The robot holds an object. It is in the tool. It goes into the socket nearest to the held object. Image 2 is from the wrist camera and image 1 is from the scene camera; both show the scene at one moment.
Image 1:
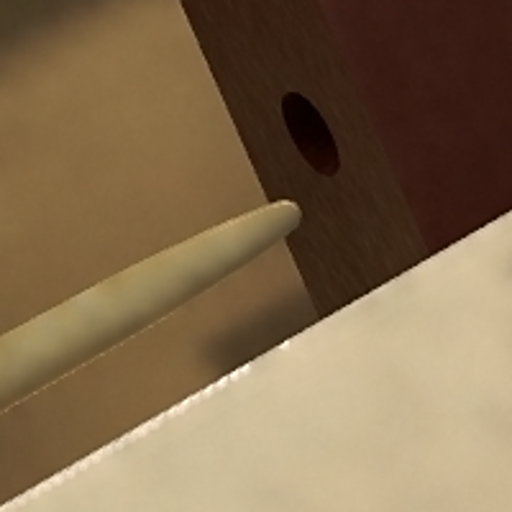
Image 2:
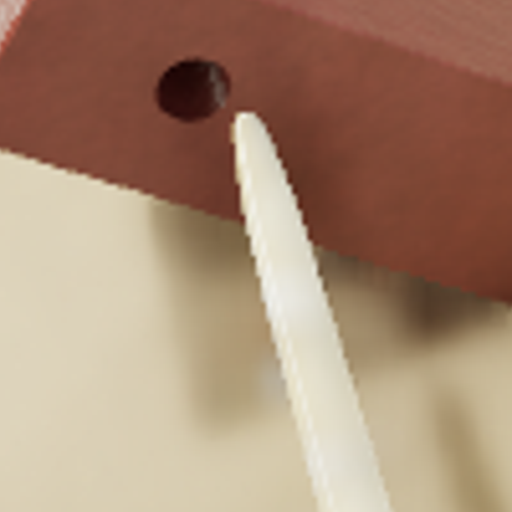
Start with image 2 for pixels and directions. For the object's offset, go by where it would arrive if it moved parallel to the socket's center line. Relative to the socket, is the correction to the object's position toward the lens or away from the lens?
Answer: Toward the lens
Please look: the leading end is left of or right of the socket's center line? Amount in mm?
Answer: 4.4 mm right
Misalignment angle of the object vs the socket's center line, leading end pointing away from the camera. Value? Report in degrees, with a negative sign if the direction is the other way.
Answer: 0
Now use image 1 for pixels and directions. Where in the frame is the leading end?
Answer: (296, 209)
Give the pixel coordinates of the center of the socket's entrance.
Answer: (310, 134)
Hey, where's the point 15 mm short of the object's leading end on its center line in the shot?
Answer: (148, 292)
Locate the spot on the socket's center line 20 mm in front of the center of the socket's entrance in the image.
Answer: (114, 244)
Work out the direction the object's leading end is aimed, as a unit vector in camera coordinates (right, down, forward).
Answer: [0.83, -0.45, 0.34]
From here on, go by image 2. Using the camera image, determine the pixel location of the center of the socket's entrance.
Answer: (193, 90)
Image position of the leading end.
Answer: (245, 118)
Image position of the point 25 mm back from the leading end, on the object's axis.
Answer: (288, 275)
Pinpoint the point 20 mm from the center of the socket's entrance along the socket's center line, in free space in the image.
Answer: (225, 210)
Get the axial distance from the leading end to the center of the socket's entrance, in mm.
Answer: 4.5
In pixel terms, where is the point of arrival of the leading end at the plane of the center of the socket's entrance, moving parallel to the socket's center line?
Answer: (238, 93)
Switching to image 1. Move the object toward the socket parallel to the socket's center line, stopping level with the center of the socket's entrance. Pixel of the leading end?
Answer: (339, 184)
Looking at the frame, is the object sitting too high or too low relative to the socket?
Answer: Too low
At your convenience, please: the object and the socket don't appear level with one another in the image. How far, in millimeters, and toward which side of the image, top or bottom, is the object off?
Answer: Toward the bottom, 4.8 mm
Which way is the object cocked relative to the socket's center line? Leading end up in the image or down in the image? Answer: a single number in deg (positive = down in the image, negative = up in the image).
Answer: 0
